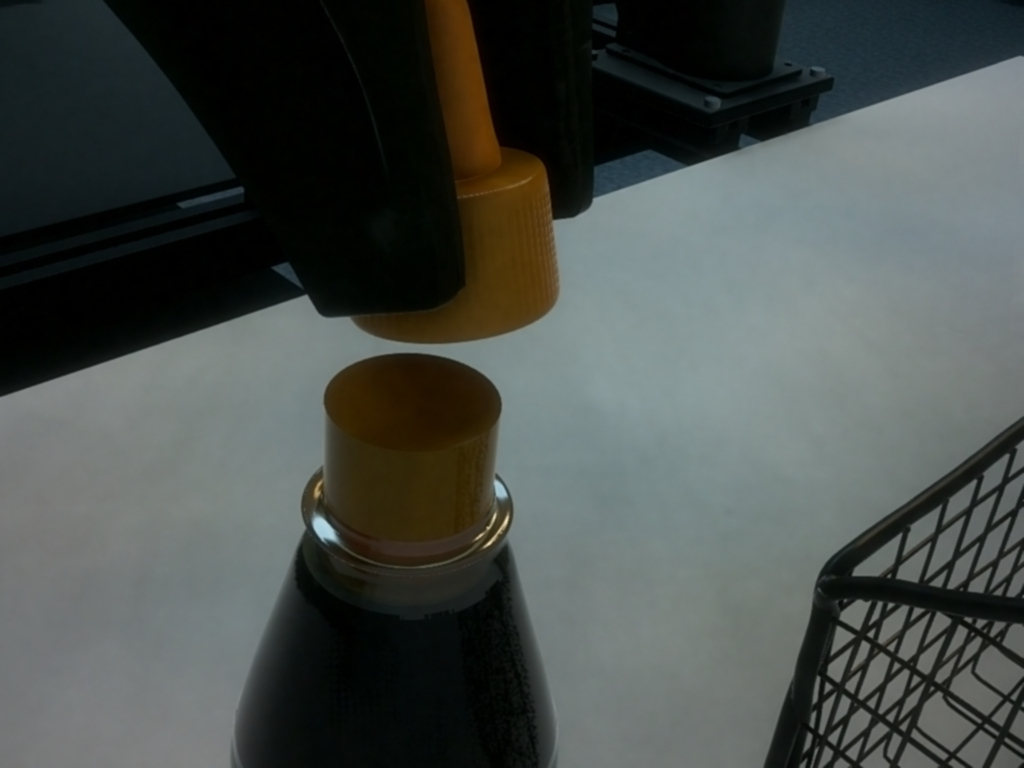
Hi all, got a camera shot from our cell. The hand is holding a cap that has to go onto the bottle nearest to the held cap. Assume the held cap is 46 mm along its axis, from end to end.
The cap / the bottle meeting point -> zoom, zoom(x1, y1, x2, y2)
zoom(260, 210, 640, 590)
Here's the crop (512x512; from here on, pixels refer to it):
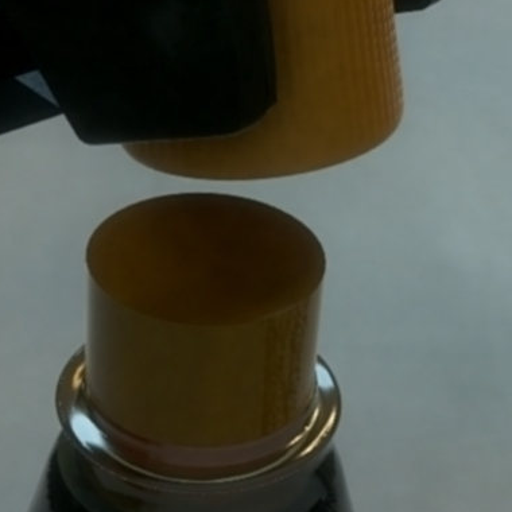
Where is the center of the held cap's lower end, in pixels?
[261, 123]
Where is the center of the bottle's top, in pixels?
[206, 255]
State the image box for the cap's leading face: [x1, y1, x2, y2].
[117, 73, 404, 182]
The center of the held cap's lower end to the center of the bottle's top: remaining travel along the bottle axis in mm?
8.7 mm
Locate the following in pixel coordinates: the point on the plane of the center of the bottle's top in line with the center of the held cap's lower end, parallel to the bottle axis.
[256, 191]
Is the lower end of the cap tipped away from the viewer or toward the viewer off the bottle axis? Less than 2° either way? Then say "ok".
toward
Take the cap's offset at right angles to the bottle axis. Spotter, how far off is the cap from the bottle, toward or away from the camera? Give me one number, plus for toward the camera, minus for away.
-13.4 mm
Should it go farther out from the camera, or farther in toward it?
Farther in toward the camera, 13.4 mm.
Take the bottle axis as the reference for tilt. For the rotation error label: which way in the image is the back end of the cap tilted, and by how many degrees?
Left, 9°
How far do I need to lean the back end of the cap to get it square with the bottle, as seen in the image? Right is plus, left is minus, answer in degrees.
9°
